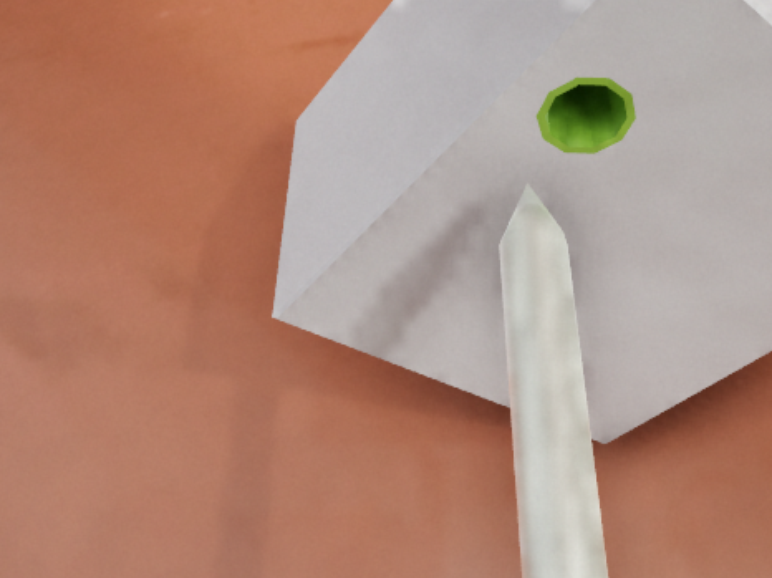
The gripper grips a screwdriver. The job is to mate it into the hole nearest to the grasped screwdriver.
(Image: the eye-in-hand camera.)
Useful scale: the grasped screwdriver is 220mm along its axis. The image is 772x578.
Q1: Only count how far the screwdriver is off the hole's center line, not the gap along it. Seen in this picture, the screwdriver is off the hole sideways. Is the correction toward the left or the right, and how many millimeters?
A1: Toward the right, 4.8 mm
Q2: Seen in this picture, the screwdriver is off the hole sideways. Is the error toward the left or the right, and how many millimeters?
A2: Toward the left, 4.8 mm
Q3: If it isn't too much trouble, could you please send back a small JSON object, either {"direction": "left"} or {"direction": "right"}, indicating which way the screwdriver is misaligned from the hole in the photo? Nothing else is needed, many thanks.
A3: {"direction": "left"}
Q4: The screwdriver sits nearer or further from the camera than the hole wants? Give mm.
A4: Further, 1.8 mm.
